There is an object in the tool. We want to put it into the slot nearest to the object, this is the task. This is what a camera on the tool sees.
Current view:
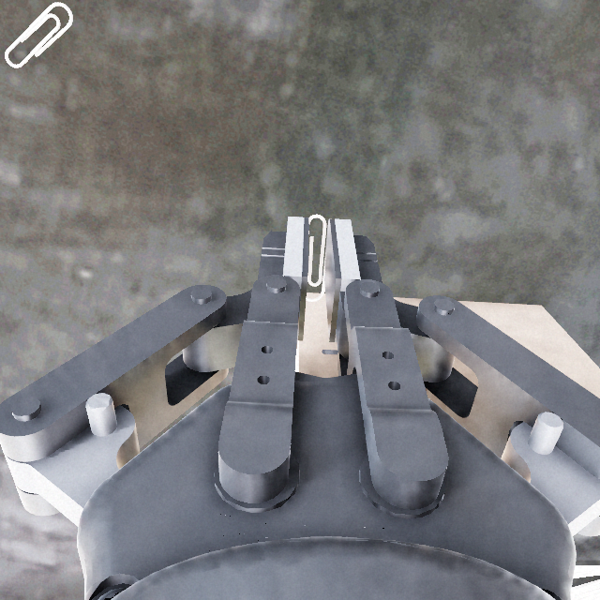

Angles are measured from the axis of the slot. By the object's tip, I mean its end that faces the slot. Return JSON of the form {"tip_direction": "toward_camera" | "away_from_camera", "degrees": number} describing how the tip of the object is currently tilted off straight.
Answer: {"tip_direction": "toward_camera", "degrees": 12}
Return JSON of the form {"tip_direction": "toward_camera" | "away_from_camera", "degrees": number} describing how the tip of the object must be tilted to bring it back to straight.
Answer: {"tip_direction": "away_from_camera", "degrees": 12}
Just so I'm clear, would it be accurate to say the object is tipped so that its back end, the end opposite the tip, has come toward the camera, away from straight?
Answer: No
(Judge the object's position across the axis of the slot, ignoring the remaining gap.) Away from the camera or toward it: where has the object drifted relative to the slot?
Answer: Away from it
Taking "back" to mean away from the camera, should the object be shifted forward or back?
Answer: forward
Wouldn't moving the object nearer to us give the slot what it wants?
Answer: Yes
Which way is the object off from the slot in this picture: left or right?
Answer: left
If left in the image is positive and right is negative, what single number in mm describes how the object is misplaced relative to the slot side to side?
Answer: +10.8 mm
